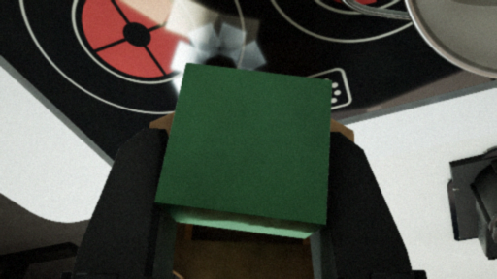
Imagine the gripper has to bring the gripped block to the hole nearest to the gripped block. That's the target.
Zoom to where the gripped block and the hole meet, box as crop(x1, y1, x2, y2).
crop(110, 9, 380, 279)
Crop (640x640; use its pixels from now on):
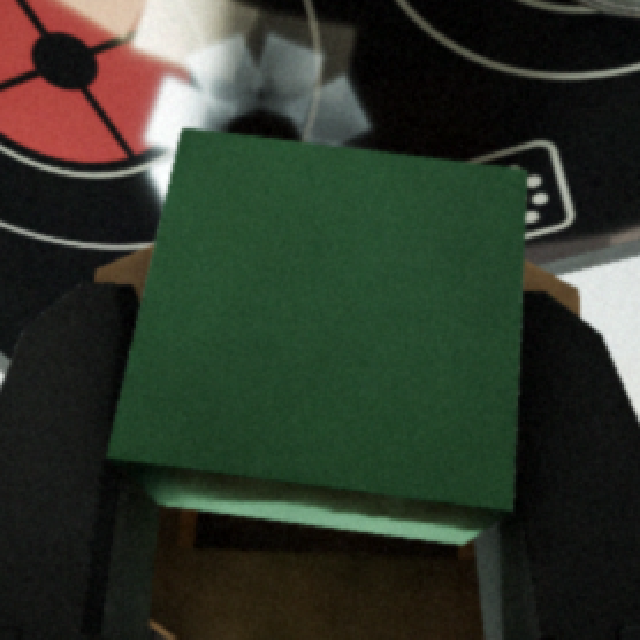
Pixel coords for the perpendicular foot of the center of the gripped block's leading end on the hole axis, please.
(333, 380)
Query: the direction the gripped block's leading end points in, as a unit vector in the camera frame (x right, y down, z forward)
[-0.03, 0.37, 0.93]
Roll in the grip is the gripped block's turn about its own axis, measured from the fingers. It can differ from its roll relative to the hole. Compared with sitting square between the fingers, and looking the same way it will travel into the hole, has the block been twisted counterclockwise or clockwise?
clockwise
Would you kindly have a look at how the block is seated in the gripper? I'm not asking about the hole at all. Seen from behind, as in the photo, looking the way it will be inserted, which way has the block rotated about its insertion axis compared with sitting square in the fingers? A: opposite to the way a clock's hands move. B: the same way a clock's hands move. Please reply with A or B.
B
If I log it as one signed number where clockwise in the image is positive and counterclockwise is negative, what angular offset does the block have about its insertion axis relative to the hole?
5°
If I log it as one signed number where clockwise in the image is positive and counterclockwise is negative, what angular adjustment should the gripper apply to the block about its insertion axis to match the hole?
-5°
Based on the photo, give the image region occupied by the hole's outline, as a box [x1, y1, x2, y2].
[177, 283, 475, 559]
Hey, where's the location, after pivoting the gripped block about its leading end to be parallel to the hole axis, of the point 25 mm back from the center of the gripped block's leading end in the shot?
(327, 305)
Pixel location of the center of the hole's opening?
(331, 413)
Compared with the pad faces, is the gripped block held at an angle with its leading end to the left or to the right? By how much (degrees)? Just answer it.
0°
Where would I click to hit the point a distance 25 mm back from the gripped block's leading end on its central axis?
(332, 305)
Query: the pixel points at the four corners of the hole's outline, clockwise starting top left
(205, 283), (469, 294), (475, 559), (177, 546)
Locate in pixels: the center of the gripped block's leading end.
(326, 378)
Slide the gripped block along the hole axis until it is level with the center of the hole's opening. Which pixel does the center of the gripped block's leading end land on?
(325, 412)
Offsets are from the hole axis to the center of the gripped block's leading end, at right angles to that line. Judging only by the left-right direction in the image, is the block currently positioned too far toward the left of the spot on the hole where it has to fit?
Yes
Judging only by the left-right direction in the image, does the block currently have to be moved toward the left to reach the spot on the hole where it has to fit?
No
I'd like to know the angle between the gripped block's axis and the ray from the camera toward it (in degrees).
17°
